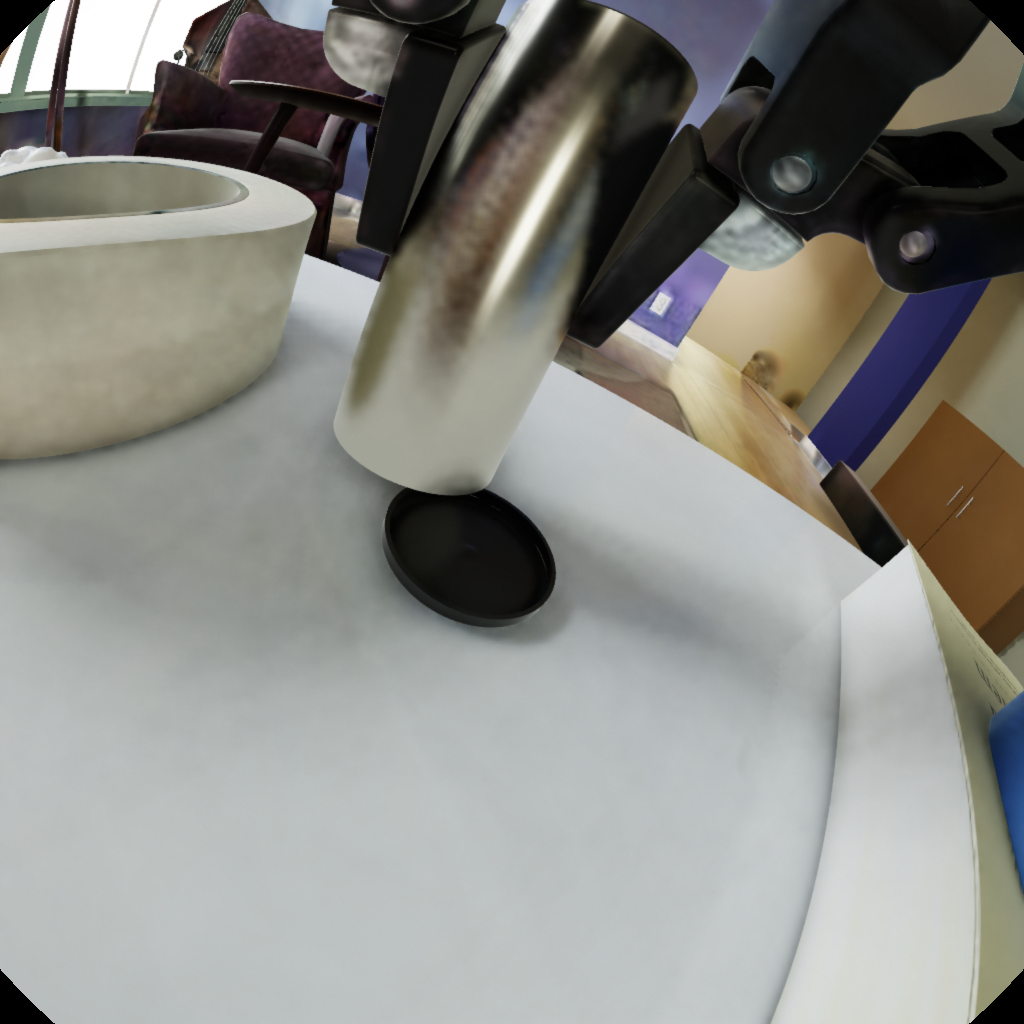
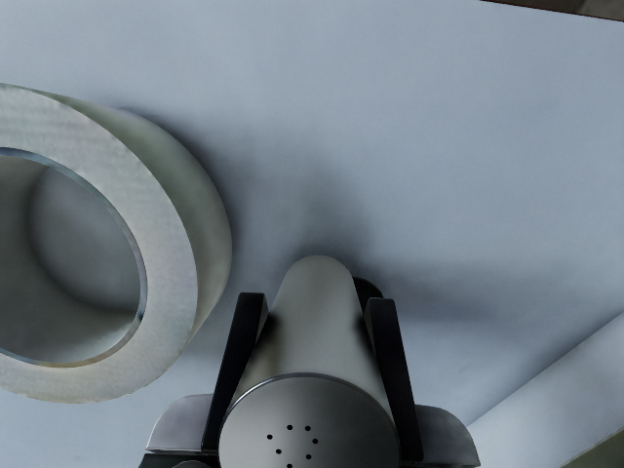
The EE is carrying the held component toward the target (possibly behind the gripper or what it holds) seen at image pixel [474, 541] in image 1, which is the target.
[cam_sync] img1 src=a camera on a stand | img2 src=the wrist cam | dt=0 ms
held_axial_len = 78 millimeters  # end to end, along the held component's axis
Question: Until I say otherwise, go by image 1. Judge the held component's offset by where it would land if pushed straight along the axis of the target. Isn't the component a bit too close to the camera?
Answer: No
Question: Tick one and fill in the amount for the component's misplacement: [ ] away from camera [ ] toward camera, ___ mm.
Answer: Away from camera, 11.1 mm
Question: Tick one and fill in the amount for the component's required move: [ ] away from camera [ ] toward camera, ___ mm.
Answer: Toward camera, 11.1 mm
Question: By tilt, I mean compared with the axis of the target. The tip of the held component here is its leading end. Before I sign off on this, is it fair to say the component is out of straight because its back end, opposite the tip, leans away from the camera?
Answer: Yes
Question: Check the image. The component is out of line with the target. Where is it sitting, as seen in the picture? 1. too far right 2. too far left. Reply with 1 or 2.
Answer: 2
